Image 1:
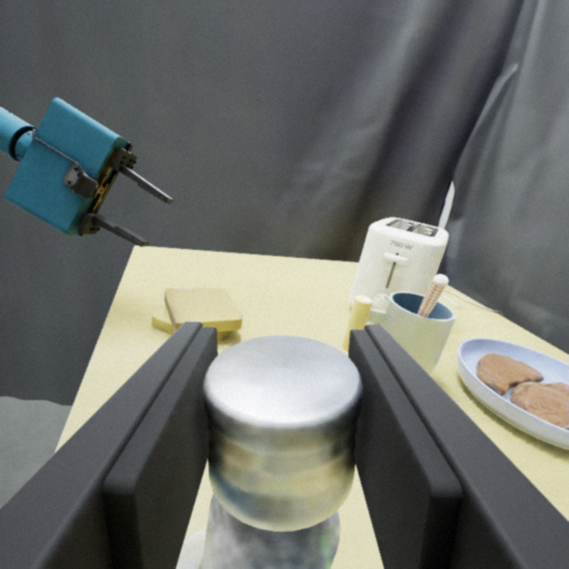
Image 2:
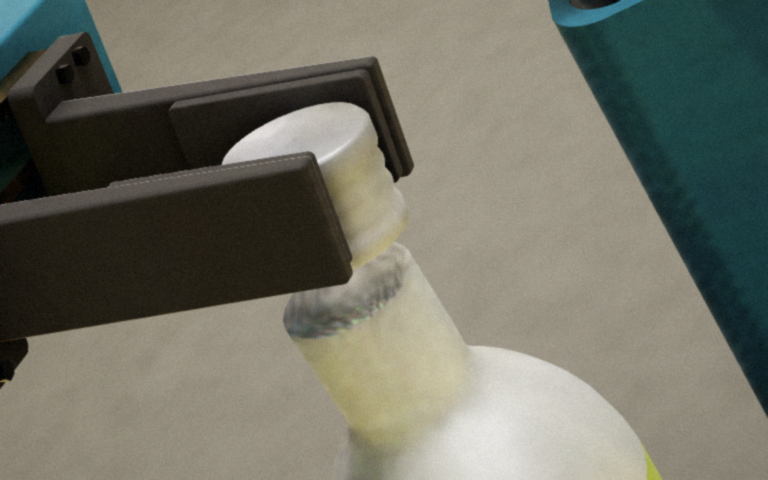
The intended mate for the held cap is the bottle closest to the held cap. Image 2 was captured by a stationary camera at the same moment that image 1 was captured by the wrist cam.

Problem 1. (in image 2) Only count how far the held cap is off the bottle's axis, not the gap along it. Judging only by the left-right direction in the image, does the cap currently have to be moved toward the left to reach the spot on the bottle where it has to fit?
Yes
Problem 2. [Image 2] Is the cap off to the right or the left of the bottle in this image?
The right
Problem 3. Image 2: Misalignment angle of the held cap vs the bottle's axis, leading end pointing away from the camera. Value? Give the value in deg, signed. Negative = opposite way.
-4.9
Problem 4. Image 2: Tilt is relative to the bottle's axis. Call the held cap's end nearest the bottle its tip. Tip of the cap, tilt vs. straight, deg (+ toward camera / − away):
4.9°
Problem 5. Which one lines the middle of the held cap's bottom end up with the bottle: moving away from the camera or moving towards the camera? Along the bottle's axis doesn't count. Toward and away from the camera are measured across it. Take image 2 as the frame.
Away
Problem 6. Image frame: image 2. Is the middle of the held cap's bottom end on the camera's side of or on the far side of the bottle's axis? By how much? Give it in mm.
Camera's side, 1.4 mm
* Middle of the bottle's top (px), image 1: (275, 511)
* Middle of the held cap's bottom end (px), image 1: (281, 464)
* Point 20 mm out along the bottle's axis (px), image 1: (292, 439)
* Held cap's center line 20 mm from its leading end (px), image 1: (283, 379)
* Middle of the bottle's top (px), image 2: (347, 290)
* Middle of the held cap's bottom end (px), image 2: (337, 245)
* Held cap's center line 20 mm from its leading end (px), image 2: (296, 151)
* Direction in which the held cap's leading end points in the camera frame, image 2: [0.36, 0.84, 0.40]
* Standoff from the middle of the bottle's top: 9.8 mm
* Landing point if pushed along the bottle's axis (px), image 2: (362, 284)
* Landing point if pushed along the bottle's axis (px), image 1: (274, 496)
